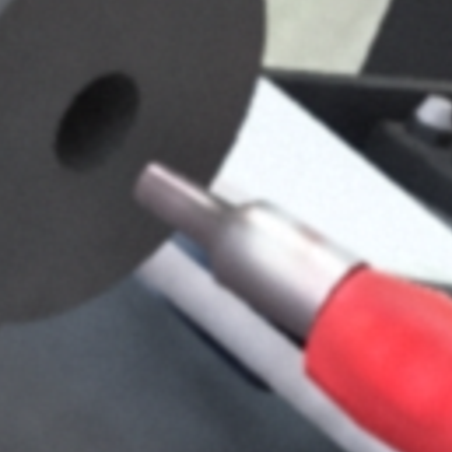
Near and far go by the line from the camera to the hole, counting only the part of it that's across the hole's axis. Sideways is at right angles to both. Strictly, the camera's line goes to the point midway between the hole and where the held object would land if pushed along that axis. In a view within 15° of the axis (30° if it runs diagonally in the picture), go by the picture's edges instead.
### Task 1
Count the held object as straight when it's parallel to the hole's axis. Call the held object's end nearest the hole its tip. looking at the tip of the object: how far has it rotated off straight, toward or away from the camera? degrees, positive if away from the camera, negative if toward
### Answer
-10.4°
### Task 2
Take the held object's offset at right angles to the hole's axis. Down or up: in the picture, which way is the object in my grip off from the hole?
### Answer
down
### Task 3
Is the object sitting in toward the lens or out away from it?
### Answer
out
